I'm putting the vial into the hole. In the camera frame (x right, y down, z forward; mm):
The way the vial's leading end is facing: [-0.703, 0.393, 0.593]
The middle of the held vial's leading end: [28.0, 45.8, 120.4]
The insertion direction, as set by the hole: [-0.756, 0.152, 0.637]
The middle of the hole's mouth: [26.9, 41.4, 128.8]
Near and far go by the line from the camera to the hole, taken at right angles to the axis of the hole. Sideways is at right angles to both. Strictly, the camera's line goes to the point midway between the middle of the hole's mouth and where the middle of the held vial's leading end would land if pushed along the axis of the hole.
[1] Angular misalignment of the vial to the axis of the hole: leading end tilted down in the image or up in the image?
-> down
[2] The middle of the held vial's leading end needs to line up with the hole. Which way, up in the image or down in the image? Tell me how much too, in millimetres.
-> up, 7 mm
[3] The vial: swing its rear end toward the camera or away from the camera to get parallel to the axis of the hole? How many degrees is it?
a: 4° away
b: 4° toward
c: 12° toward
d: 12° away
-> a
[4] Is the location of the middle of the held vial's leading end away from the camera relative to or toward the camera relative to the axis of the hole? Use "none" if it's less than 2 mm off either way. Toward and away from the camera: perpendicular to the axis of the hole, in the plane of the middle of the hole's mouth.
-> toward
